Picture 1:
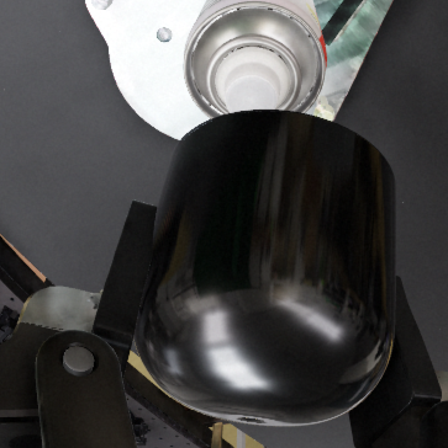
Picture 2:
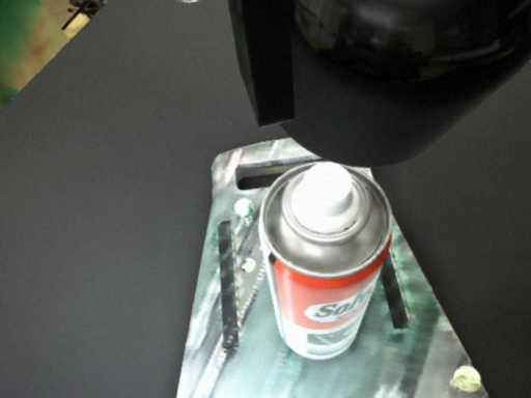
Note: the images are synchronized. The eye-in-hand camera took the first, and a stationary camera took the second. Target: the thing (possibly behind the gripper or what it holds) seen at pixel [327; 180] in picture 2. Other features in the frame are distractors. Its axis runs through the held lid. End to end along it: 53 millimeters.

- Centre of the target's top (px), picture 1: (251, 100)
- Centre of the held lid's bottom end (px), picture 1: (281, 188)
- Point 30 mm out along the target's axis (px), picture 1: (246, 152)
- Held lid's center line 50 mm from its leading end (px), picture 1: (253, 406)
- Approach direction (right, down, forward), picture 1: [-0.08, -0.62, 0.78]
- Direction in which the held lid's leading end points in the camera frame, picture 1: [0.07, -0.83, 0.55]
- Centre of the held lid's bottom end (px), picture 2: (362, 67)
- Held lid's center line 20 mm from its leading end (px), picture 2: (385, 19)
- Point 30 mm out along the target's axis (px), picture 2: (332, 121)
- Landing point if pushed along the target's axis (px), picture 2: (348, 168)
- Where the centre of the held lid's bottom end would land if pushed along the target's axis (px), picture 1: (279, 102)
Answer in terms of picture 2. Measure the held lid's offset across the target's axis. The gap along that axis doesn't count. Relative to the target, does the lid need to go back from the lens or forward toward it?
Forward toward the lens, 6 mm.
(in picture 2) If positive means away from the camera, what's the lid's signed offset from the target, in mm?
+6 mm
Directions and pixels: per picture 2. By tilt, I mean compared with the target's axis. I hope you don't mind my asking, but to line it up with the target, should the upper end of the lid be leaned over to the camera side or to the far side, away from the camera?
Far side
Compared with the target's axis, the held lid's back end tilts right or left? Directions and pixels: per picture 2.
Right
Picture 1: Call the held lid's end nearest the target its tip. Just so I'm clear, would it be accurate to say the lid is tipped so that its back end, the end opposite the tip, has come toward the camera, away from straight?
No
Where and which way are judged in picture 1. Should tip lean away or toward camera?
away
